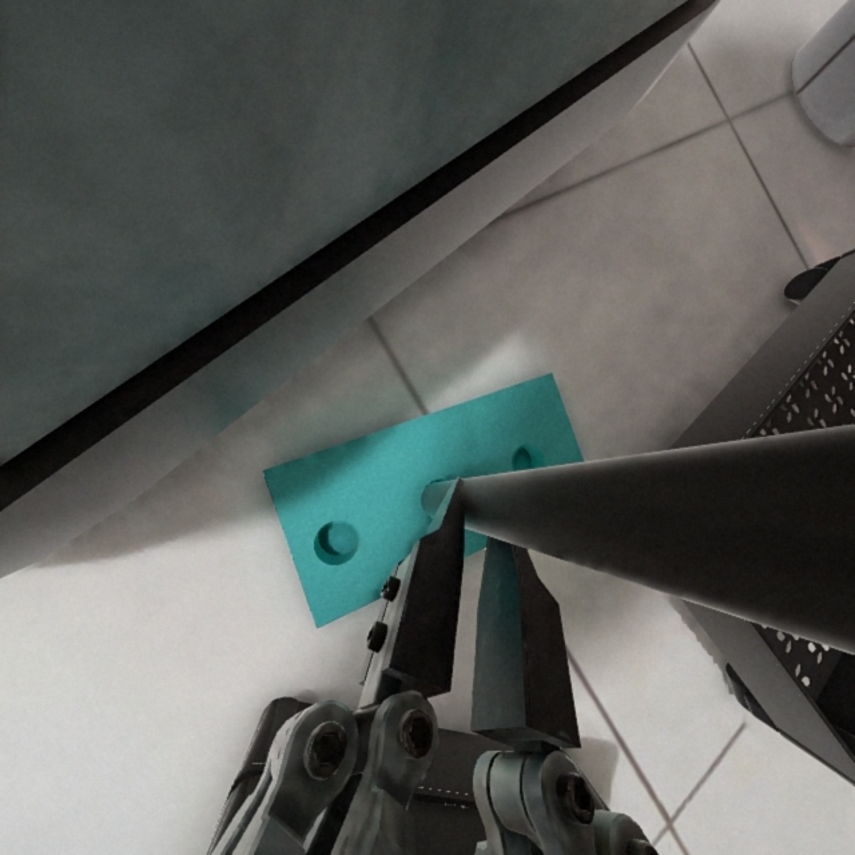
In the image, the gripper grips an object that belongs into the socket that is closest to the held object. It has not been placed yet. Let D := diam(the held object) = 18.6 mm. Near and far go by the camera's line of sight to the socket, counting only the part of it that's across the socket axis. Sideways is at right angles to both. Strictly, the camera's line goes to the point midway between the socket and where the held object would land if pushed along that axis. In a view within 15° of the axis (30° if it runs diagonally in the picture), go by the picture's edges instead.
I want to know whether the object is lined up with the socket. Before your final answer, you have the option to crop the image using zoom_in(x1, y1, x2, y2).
zoom_in(370, 430, 510, 570)
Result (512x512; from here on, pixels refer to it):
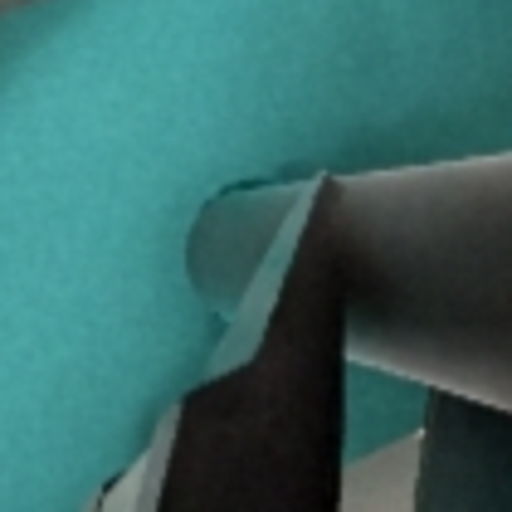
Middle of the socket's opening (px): [257, 252]
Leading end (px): [246, 255]
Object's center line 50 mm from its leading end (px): [375, 266]
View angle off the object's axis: 15.3 degrees
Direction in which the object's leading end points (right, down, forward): [-0.23, 0.22, 0.95]
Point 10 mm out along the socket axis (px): [275, 263]
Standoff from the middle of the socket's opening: 5.3 mm
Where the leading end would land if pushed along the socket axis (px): [238, 250]
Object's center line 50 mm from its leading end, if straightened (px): [368, 332]
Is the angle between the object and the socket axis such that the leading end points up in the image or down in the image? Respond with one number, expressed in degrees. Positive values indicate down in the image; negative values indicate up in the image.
6.9
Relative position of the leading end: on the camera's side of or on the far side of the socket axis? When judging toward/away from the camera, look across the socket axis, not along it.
Camera's side
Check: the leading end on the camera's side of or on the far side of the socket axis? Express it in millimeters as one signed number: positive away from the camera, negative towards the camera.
-2.9
